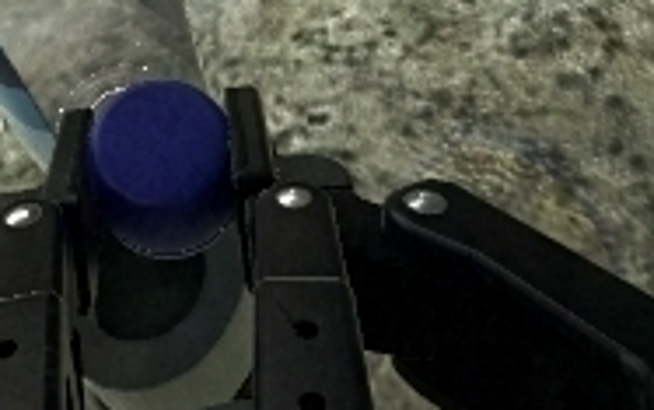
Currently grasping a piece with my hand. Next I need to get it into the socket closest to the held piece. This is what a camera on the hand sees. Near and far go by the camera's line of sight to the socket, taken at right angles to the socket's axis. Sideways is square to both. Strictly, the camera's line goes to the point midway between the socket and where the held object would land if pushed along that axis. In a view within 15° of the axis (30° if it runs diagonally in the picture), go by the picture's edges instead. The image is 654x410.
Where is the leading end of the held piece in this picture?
(169, 185)
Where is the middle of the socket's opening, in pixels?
(141, 267)
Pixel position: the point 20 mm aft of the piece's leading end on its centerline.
(165, 142)
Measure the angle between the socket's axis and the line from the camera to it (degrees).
26.1 degrees
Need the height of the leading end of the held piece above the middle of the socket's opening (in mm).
36.4 mm
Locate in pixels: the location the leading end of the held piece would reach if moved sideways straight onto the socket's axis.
(100, 197)
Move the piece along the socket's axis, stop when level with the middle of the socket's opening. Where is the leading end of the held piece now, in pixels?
(201, 257)
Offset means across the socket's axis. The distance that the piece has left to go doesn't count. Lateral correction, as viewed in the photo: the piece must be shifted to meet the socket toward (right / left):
Left
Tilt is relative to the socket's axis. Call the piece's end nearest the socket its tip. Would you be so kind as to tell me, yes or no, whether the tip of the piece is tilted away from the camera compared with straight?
Yes
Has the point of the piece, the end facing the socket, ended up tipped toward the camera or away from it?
Away from it
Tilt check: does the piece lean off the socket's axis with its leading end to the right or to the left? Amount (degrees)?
Left, 6.9 degrees
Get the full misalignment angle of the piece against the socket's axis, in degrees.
11.3 degrees
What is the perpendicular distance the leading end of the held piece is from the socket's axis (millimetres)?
15.1 mm
